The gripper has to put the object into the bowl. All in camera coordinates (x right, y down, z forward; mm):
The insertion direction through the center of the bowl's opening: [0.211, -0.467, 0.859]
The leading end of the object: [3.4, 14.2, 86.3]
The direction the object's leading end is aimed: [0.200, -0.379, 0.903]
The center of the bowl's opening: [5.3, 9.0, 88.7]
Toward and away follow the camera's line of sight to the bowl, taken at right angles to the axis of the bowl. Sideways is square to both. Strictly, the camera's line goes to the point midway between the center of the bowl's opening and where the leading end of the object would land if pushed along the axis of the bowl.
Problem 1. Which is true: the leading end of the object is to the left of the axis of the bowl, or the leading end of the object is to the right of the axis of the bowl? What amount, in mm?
0.2 mm left
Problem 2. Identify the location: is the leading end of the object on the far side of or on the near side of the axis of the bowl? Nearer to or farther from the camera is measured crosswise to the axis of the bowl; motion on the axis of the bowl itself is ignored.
far side
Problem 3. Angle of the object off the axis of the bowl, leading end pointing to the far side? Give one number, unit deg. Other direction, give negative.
6
